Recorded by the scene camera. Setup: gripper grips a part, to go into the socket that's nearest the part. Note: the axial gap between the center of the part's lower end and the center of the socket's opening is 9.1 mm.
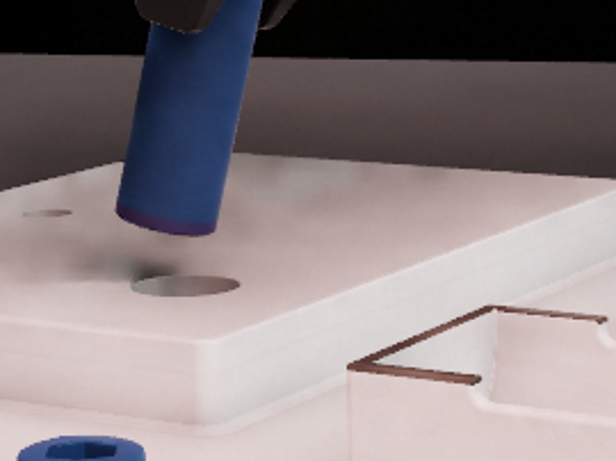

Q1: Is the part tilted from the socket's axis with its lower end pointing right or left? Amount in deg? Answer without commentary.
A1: Left, 12.7°
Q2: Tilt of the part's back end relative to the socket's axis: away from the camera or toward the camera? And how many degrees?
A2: Toward, 2.6°
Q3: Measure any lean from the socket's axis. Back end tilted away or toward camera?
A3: toward
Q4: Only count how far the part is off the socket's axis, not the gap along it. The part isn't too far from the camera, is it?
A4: Yes, it is.
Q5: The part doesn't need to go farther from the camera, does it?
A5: No, it doesn't.
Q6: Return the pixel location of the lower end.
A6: (165, 222)
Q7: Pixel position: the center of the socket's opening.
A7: (185, 285)
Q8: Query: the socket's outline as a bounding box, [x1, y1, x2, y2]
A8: [131, 274, 239, 296]
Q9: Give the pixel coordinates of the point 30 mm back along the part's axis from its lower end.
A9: (202, 34)
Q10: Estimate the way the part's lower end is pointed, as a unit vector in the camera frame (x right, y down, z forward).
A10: [-0.20, 0.96, 0.21]
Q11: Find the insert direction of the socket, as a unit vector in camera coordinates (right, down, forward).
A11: [0.02, 0.98, 0.18]
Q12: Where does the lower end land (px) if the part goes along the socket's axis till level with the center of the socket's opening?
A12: (166, 279)
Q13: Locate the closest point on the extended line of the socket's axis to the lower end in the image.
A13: (183, 227)
